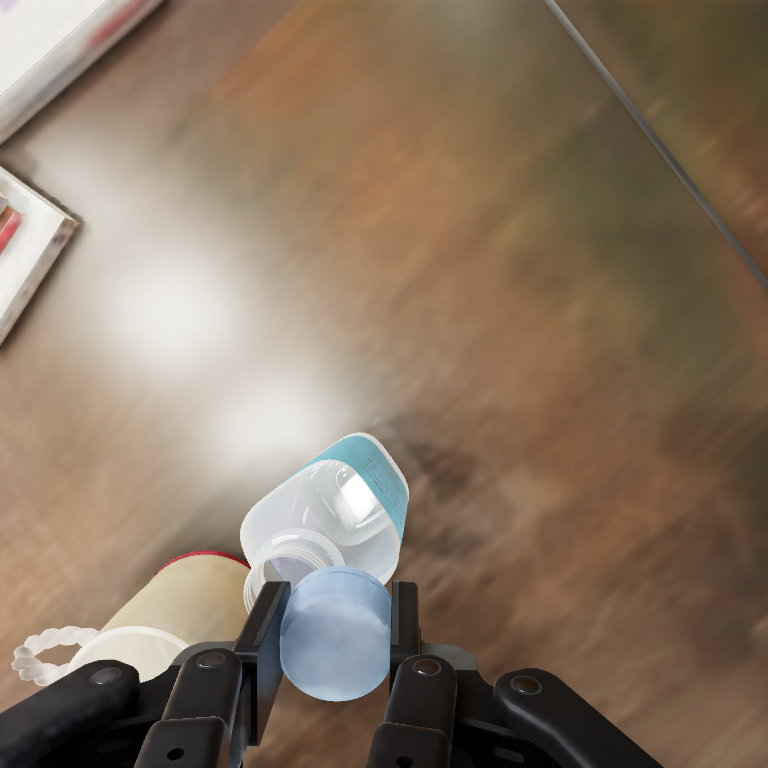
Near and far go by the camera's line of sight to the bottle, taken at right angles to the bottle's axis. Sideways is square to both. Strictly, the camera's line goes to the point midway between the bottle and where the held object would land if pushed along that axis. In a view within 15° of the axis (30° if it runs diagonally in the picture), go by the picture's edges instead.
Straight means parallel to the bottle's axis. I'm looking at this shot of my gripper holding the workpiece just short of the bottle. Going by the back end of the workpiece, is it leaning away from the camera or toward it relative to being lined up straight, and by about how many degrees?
Away from the camera, 5°

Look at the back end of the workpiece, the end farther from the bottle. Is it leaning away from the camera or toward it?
Away

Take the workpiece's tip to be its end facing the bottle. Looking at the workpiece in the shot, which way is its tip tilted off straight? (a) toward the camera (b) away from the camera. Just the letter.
a

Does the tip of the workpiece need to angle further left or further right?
Further right

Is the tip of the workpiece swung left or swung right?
It's swung left.

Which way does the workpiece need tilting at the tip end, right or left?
Right

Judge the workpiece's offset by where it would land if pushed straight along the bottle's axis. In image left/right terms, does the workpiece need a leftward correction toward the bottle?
Yes

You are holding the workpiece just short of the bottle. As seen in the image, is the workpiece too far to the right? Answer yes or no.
Yes

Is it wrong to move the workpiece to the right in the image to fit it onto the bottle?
Yes
